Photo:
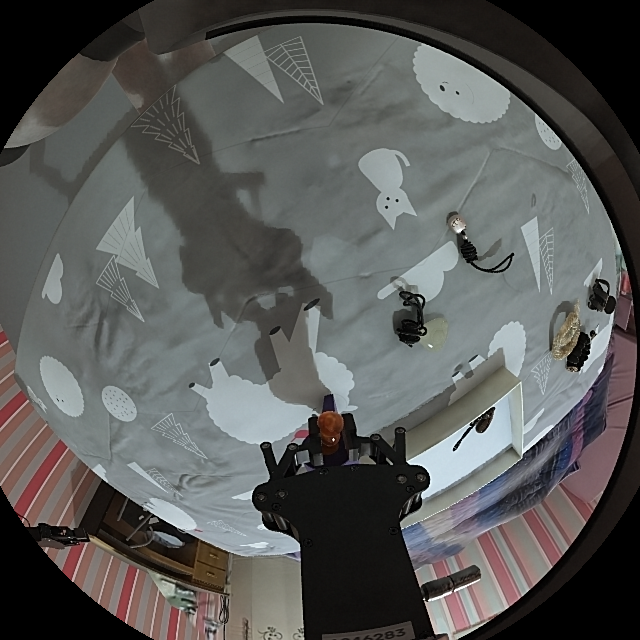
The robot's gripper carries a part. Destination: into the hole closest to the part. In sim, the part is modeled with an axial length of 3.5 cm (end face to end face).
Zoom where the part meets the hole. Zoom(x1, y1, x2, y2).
zoom(270, 370, 370, 470)
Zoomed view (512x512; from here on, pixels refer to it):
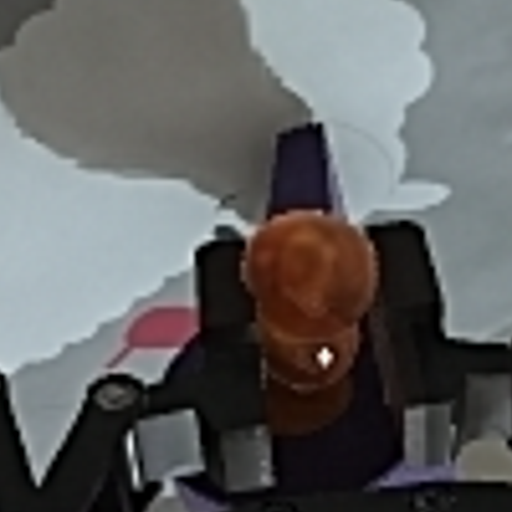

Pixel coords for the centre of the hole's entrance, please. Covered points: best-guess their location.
[293, 392]

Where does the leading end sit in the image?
[305, 382]

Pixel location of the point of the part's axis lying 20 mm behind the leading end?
[307, 304]

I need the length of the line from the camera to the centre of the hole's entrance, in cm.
19.4 cm

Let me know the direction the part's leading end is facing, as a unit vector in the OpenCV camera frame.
[0.01, 0.88, 0.47]

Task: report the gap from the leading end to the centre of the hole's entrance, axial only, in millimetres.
0

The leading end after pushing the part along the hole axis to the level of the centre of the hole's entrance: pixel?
[305, 383]

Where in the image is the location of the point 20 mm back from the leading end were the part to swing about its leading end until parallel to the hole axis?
[277, 296]

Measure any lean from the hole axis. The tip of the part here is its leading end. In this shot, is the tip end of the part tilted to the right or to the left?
It's tilted to the left.

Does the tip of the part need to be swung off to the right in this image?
Yes.

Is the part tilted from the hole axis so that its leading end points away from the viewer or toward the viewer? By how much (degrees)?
8° away

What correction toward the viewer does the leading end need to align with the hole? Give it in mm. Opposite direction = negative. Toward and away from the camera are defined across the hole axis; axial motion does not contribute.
1
